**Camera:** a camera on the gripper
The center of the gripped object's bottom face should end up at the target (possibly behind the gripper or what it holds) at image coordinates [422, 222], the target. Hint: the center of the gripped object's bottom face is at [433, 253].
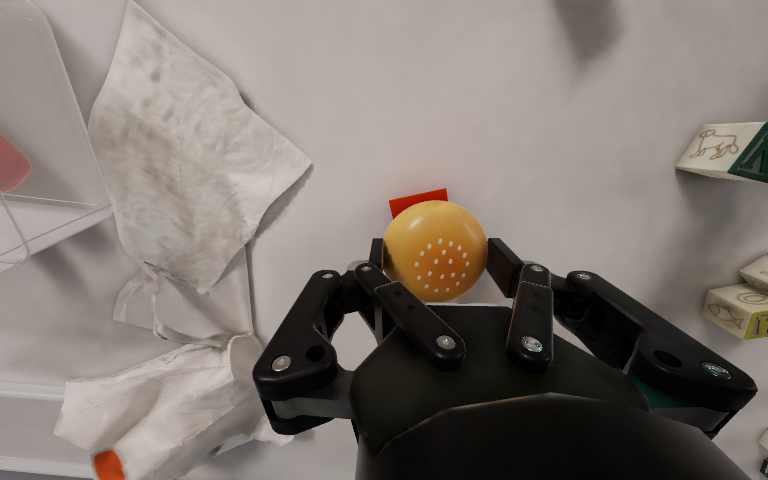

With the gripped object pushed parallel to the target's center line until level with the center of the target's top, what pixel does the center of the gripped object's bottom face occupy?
[431, 248]
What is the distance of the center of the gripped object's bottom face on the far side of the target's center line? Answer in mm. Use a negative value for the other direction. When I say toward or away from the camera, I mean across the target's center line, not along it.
21.6
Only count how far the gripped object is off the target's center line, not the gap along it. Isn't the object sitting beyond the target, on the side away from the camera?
Yes
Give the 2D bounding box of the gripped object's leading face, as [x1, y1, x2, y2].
[380, 200, 486, 300]
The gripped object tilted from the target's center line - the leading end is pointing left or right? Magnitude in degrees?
left, 4°
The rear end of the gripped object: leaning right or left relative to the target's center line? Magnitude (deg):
right, 4°
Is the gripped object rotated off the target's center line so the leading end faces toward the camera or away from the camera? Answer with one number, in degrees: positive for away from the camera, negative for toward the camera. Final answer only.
7
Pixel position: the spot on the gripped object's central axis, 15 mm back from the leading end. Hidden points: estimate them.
[437, 260]
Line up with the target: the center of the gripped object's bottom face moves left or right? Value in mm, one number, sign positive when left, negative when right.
0.9
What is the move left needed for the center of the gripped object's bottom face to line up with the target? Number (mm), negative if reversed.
0.9
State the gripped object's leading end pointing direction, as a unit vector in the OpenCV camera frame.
[0.02, -0.26, 0.97]
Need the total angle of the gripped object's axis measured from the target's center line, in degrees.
8°
